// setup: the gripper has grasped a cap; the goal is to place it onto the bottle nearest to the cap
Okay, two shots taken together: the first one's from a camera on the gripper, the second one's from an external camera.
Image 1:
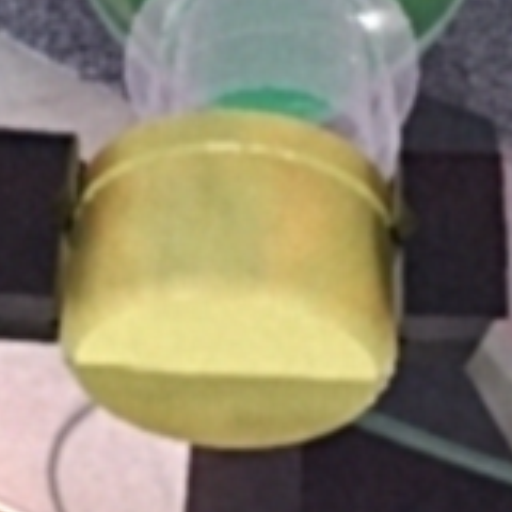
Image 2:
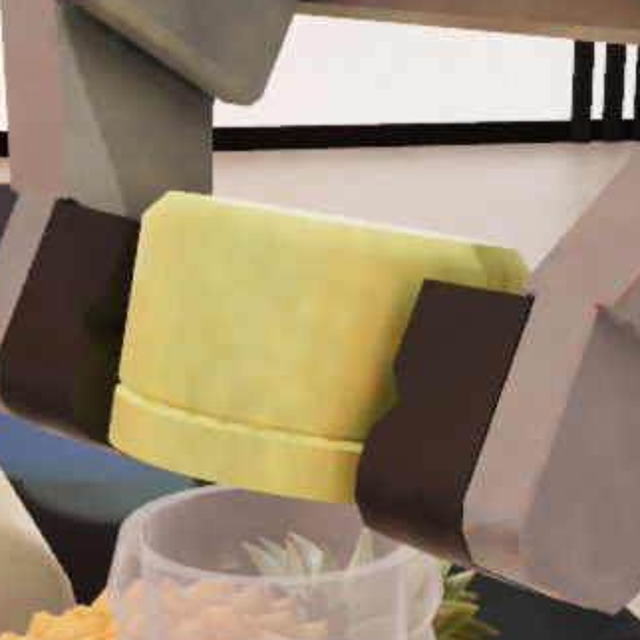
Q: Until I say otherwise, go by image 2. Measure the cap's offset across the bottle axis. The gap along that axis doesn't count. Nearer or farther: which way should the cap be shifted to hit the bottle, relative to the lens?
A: Farther
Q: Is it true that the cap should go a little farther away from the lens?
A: Yes
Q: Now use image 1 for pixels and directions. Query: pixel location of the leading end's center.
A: [235, 212]
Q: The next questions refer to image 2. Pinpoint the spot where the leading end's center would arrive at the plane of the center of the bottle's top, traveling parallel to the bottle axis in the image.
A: [307, 536]
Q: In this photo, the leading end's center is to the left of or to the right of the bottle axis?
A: right
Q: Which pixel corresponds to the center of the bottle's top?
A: [276, 528]
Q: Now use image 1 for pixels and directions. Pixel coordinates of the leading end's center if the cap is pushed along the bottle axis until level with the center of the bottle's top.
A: [237, 173]
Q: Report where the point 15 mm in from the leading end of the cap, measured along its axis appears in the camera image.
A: [227, 340]
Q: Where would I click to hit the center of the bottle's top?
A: [268, 172]
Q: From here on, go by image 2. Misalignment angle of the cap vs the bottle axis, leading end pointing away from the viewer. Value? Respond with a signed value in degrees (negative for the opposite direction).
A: -8.1
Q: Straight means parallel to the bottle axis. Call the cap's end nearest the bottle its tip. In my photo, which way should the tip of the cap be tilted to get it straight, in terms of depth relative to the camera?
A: Away from the camera
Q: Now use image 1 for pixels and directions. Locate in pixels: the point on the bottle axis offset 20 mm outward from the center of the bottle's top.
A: [264, 310]
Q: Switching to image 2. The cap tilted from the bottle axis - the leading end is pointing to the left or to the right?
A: left
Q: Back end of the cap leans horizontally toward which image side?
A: Right
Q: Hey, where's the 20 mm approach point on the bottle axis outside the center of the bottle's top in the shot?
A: [276, 285]
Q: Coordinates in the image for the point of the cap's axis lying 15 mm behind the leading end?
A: [336, 274]
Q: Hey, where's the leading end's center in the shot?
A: [307, 462]
